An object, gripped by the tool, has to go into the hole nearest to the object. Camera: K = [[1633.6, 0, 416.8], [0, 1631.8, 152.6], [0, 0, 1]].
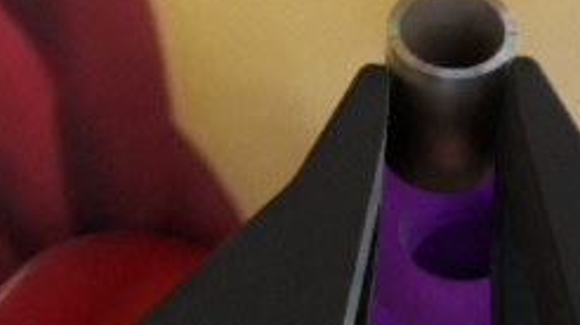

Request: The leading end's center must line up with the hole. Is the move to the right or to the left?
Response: Right
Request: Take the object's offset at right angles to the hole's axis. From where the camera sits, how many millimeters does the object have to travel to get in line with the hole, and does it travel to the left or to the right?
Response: 1.8 mm, to the right
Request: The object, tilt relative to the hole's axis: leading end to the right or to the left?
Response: Left
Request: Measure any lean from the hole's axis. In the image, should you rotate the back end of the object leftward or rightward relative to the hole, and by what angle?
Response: Leftward, 9°
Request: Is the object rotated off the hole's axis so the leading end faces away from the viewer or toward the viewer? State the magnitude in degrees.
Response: 0°
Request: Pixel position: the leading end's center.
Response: [441, 145]
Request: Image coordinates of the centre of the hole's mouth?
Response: [467, 223]
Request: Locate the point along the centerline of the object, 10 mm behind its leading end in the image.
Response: [446, 89]
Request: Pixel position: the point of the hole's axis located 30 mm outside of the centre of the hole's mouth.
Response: [446, 69]
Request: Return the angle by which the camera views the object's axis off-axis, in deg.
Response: 40
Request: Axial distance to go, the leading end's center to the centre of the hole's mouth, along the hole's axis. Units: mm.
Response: 16.5 mm
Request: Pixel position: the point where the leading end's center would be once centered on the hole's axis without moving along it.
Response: [456, 143]
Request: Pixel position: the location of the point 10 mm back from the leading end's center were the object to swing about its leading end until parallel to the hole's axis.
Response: [433, 91]
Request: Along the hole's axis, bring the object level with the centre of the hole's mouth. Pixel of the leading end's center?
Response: [453, 225]
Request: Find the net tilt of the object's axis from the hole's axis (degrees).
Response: 9
